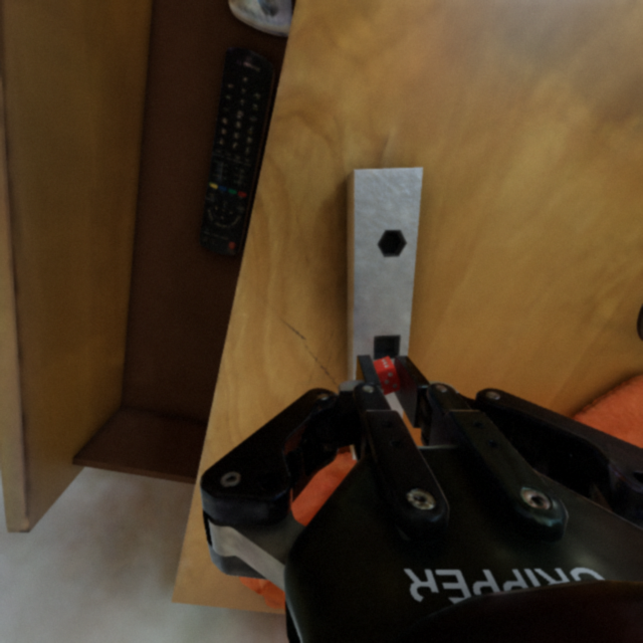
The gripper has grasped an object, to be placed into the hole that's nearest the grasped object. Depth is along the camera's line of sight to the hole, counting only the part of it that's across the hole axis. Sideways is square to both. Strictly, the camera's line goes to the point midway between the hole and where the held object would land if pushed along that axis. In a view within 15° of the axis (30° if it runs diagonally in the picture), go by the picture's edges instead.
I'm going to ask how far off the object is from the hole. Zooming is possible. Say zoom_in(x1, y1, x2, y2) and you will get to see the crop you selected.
zoom_in(310, 300, 420, 410)
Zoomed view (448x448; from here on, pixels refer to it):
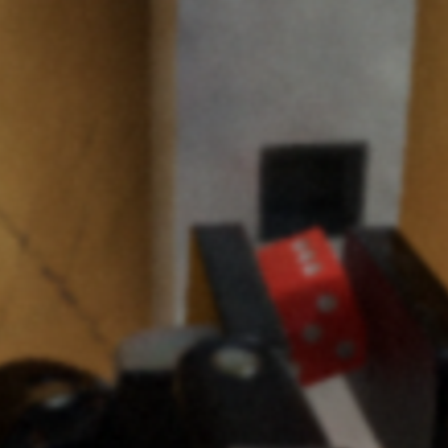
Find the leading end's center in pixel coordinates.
[288, 286]
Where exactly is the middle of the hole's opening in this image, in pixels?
[312, 193]
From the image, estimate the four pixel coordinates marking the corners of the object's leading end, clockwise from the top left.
[222, 261], [319, 225], [352, 311], [257, 346]
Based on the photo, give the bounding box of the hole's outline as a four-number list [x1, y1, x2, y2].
[261, 145, 364, 239]
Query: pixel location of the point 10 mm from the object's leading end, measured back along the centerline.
[302, 320]
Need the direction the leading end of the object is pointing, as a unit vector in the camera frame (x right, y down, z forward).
[0.00, -0.29, 0.96]
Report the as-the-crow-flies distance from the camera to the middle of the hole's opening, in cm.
18.9 cm
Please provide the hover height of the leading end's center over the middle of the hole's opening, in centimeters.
2.02 cm
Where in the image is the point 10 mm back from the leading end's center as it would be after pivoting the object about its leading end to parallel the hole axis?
[306, 325]
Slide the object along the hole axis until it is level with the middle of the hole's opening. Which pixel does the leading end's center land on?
[256, 219]
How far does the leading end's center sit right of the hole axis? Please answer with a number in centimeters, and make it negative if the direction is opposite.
-0.95
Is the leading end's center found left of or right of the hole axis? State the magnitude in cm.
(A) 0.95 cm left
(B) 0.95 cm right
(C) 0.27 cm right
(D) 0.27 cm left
A
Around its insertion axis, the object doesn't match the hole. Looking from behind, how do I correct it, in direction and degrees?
Clockwise by 21°
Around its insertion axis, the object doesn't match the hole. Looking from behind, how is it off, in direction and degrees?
Counter-clockwise by 21°
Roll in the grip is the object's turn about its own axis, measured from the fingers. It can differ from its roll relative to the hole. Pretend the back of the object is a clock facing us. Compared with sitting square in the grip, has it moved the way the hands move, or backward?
It has moved backward, 23°.
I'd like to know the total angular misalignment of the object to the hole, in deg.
5°
